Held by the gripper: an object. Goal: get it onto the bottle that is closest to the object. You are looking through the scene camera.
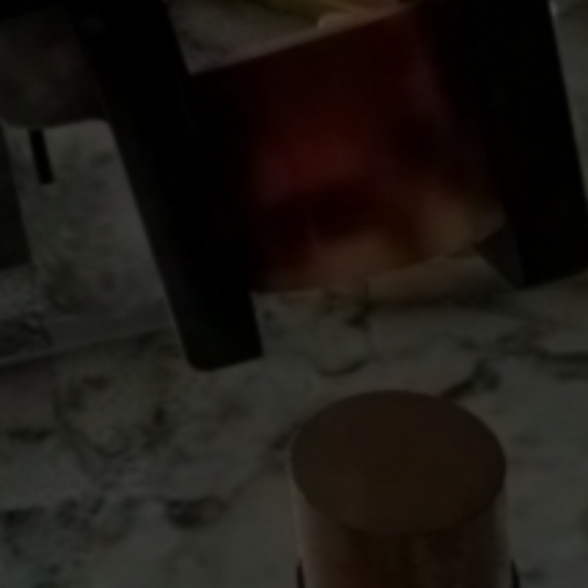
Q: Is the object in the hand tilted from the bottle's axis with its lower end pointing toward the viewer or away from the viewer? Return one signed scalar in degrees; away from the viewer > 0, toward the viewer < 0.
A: -23
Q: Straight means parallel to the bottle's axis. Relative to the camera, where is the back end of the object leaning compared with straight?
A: Away from the camera
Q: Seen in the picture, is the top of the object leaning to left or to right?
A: left
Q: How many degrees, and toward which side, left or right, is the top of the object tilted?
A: 11 degrees, left
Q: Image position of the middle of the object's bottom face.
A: x=367, y=247
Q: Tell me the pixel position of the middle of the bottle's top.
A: x=393, y=457
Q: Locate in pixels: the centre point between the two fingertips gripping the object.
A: x=371, y=293
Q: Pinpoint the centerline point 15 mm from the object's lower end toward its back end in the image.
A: x=318, y=94
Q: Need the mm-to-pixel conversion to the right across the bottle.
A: 10.3
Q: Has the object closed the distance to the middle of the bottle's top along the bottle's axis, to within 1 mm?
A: No
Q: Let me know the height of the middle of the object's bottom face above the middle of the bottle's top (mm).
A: 26.0
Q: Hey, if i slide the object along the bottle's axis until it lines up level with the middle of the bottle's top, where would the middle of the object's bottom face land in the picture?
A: x=388, y=458
